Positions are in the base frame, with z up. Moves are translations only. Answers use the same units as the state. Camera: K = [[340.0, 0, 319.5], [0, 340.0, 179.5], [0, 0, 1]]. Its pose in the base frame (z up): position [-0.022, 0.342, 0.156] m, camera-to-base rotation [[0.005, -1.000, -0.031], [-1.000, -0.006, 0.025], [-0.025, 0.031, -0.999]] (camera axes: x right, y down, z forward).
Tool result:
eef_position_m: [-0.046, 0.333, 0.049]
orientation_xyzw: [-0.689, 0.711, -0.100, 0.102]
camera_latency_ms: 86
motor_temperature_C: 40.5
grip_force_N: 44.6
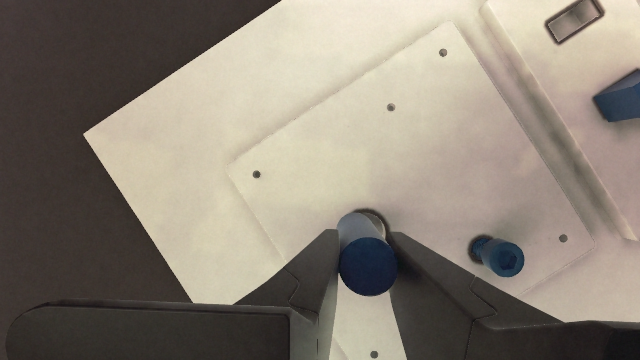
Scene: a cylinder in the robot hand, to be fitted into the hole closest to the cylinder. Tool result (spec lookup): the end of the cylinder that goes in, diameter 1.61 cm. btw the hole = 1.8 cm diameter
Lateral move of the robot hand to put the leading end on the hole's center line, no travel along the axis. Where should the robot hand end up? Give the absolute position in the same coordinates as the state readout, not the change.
[-0.048, 0.329, 0.049]
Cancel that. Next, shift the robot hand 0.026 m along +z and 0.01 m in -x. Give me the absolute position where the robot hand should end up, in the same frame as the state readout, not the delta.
[-0.056, 0.333, 0.075]
